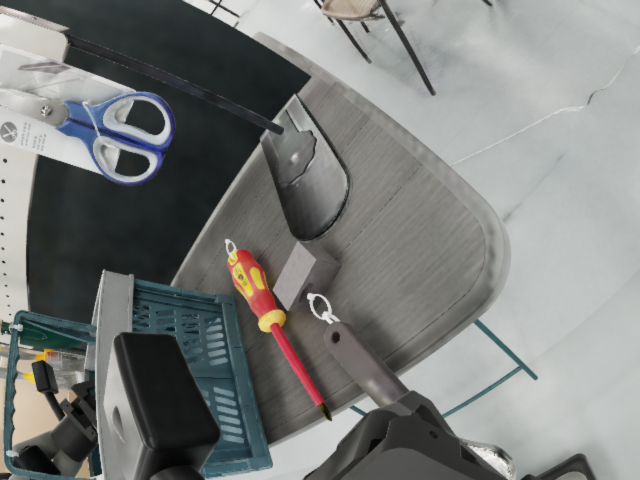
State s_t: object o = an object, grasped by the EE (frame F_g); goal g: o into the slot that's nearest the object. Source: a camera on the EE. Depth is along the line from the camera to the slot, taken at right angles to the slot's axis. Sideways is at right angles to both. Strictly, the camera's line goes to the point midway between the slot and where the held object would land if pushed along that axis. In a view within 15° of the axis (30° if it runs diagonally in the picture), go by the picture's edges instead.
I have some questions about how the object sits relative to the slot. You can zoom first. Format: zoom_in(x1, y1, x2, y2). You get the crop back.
zoom_in(260, 260, 360, 360)
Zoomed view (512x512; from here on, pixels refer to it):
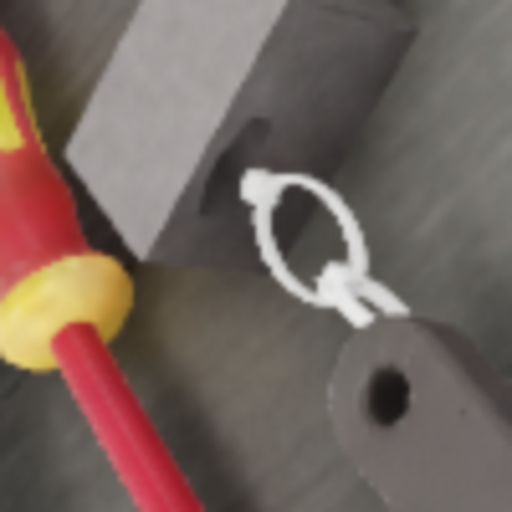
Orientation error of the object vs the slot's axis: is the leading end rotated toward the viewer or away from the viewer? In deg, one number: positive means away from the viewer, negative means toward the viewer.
0.7
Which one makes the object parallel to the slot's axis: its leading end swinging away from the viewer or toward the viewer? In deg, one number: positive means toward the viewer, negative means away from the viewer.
0.7
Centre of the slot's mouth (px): [234, 168]
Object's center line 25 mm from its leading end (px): [340, 275]
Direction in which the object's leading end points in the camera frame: [-0.51, -0.44, 0.74]
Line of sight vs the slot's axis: 48.4 degrees
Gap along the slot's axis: 1.3 mm
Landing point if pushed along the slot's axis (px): [246, 169]
